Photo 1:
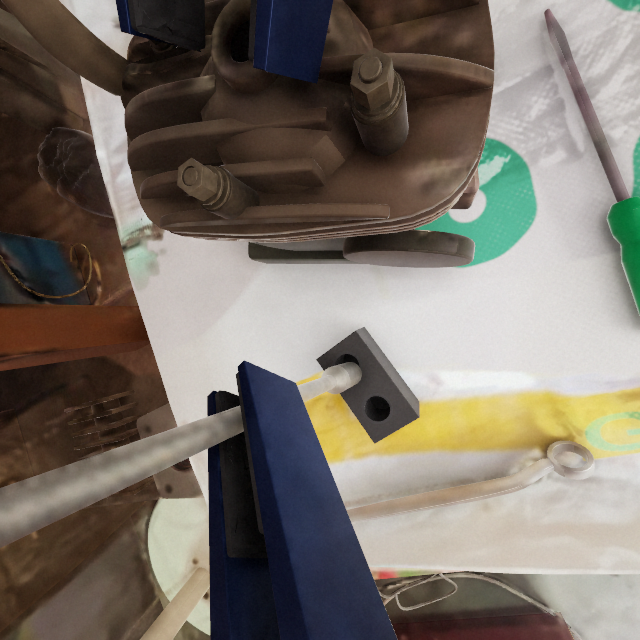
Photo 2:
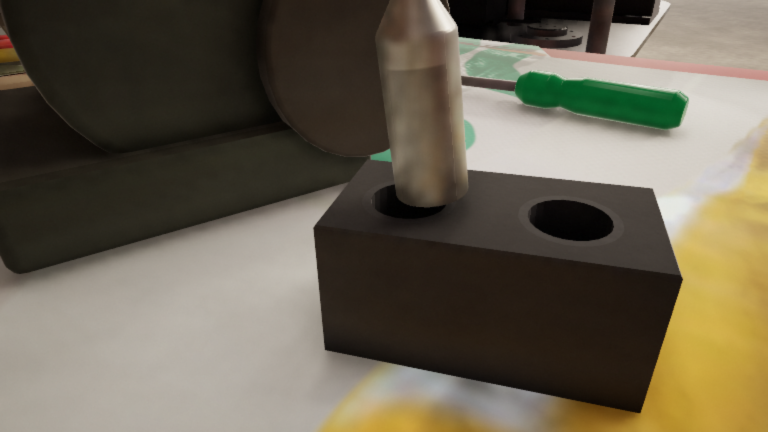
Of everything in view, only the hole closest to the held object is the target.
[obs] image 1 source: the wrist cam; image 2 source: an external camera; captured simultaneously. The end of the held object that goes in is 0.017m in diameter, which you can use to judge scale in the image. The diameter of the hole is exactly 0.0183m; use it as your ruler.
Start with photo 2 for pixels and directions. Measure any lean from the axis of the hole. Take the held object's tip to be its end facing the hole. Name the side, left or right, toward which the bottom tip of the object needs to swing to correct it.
left

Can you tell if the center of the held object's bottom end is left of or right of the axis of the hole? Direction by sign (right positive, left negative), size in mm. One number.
5.4

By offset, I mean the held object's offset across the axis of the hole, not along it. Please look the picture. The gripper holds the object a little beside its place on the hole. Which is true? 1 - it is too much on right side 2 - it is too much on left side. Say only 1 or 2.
1

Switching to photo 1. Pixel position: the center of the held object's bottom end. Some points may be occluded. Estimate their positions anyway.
(350, 373)

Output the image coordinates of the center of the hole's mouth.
(347, 366)

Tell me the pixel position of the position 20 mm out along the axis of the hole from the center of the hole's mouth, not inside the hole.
(340, 372)

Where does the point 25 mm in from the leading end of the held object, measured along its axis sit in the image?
(339, 378)

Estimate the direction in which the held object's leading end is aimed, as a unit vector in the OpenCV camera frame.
[0.39, 0.04, 0.92]

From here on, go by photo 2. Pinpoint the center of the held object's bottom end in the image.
(432, 191)

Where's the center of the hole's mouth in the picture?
(408, 199)

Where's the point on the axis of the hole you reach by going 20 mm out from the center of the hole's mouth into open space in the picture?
(409, 119)

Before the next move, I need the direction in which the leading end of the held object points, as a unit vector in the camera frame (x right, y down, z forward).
[0.13, 0.87, 0.47]

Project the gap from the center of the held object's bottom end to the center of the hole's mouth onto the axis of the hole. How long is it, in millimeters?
2.9 mm

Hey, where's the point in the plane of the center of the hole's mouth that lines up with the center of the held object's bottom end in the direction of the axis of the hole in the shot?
(431, 202)

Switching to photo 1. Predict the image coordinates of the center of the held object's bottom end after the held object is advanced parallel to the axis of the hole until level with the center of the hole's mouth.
(351, 372)
